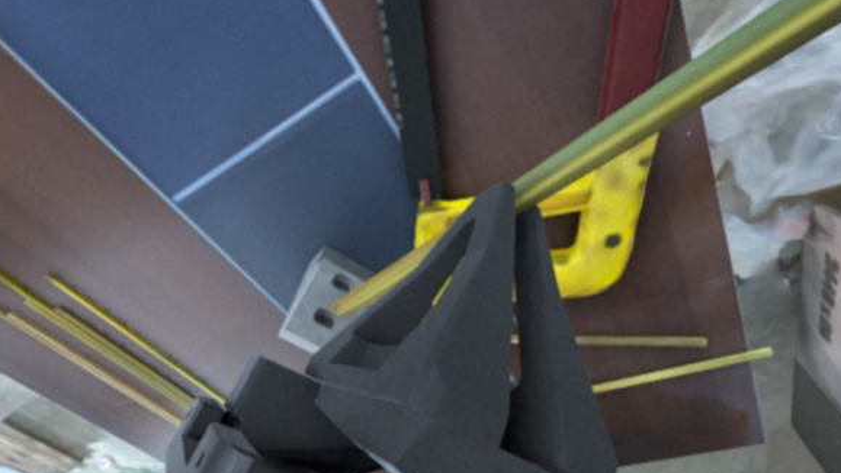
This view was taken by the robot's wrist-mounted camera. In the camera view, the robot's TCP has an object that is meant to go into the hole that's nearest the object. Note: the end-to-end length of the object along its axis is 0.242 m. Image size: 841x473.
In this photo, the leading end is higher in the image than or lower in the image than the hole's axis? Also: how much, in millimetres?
4.2 mm lower
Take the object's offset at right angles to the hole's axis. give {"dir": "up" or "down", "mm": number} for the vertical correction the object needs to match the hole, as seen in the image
{"dir": "up", "mm": 4.2}
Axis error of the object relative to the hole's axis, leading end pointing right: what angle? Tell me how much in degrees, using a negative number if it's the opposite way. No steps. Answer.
-8
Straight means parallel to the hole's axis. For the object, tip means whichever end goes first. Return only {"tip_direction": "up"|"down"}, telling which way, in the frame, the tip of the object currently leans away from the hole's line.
{"tip_direction": "down"}
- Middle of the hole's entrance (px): (326, 318)
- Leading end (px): (338, 311)
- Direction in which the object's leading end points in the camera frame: [-0.57, 0.38, 0.73]
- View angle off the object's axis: 31°
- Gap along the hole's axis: 33.2 mm
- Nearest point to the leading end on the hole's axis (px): (343, 304)
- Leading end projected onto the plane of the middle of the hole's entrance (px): (321, 324)
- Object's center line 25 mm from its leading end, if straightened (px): (354, 299)
